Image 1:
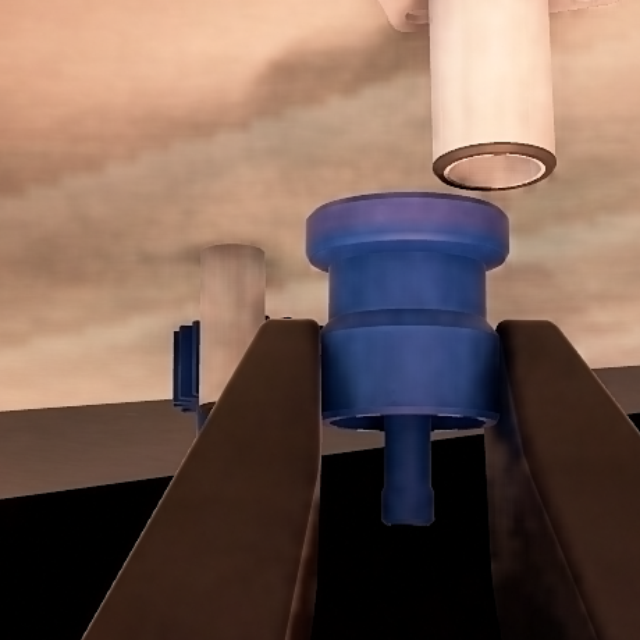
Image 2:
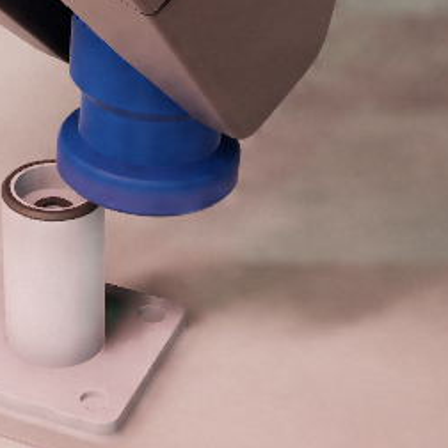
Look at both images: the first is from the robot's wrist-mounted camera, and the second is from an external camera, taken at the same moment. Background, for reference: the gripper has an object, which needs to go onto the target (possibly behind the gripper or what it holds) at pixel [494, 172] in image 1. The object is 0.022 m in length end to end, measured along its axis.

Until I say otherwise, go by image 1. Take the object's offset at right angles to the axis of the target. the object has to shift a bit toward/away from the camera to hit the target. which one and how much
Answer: toward, 4 mm
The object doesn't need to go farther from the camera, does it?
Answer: No, it doesn't.
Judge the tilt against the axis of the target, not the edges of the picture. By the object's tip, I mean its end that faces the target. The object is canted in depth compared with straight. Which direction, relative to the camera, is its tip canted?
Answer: Toward the camera
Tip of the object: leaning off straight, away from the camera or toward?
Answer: Toward
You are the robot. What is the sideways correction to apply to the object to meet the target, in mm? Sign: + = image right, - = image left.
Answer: +6 mm
